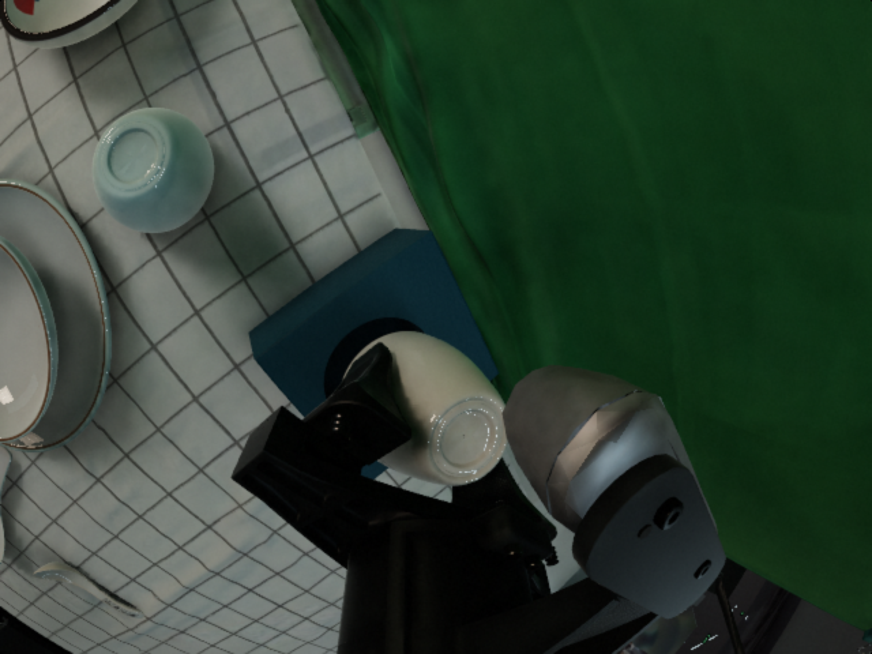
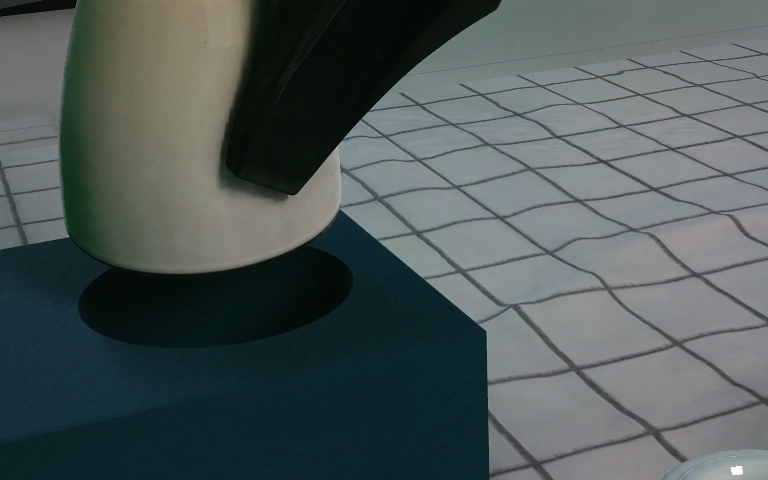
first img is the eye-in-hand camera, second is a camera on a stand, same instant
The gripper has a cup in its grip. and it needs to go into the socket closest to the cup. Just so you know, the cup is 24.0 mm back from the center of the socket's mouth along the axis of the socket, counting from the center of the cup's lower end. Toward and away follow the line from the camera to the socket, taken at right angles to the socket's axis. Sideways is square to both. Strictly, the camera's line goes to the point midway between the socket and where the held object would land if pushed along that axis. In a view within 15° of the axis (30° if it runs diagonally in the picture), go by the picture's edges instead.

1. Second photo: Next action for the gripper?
Swing the cup's rear end 11° farther from the camera, pivoting on its leading end. Shift the cup 1.1 mm right and 3.0 mm closer to the camera. Then push it straight in.
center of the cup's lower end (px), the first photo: (402, 394)
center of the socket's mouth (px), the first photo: (382, 376)
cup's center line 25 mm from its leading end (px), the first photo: (419, 406)
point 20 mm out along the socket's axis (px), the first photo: (396, 388)
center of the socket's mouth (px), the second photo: (217, 288)
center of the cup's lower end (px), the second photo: (204, 205)
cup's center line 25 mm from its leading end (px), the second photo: (197, 124)
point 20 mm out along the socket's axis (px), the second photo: (210, 221)
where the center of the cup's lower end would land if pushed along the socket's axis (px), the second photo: (212, 284)
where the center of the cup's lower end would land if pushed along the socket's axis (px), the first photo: (385, 379)
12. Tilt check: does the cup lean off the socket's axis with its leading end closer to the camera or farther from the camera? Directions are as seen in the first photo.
farther
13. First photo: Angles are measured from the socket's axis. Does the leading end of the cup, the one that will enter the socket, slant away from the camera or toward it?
away
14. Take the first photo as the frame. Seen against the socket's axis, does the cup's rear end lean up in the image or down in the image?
up
